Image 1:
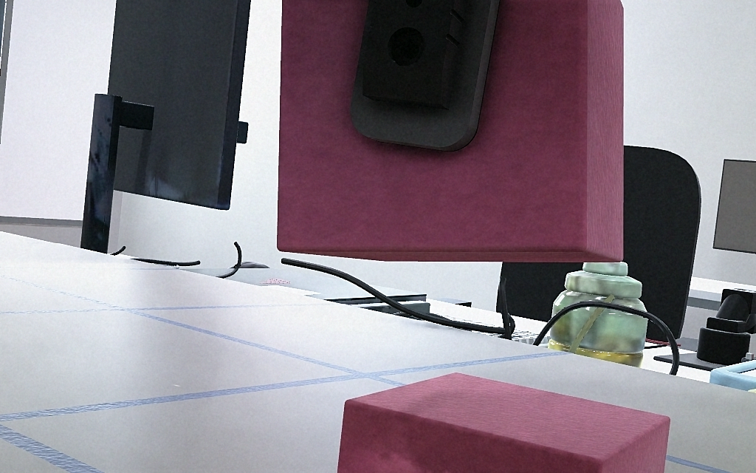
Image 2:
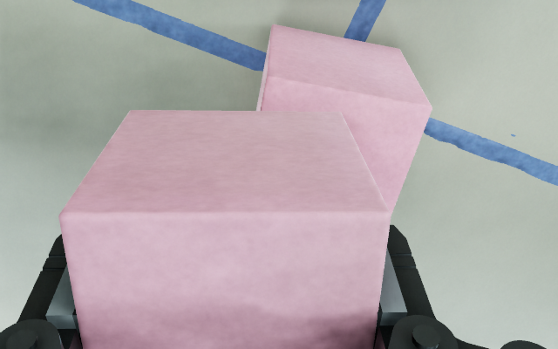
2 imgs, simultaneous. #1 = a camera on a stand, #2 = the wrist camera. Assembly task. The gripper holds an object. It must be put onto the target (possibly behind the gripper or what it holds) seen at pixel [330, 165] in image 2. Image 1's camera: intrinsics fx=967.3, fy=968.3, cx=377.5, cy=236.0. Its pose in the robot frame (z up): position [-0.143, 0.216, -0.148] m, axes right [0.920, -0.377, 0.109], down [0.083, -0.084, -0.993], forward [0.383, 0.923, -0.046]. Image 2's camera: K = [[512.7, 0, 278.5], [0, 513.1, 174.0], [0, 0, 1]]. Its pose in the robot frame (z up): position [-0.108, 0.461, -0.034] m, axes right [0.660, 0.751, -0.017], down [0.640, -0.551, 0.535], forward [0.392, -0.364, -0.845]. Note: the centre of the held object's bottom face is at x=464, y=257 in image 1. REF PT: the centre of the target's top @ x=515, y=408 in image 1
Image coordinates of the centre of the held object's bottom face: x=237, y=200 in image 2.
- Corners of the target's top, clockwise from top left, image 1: x=341, y=399, x=454, y=370, x=673, y=416, x=603, y=461
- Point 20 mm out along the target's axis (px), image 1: x=525, y=323
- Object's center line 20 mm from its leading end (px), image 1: x=465, y=160
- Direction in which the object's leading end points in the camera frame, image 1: [-0.02, 1.00, -0.05]
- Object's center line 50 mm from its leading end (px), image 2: x=231, y=312
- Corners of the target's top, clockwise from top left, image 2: x=266, y=75, x=434, y=107, x=383, y=239, x=239, y=216
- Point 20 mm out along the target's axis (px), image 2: x=334, y=196
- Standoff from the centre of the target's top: 35.1 mm
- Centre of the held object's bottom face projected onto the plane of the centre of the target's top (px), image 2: x=246, y=144
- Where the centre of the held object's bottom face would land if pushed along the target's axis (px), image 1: x=445, y=426
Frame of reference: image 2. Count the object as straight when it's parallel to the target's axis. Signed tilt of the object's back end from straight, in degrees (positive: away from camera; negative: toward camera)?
-7°
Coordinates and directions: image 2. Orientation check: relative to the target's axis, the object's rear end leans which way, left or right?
Right
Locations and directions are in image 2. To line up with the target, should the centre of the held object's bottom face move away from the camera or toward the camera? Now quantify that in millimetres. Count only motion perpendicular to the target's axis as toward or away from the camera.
Away, 8.9 mm
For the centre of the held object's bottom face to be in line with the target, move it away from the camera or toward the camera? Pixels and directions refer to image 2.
Away
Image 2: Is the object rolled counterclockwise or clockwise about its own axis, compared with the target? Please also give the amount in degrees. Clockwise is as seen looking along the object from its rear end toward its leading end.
Counterclockwise, 9 deg
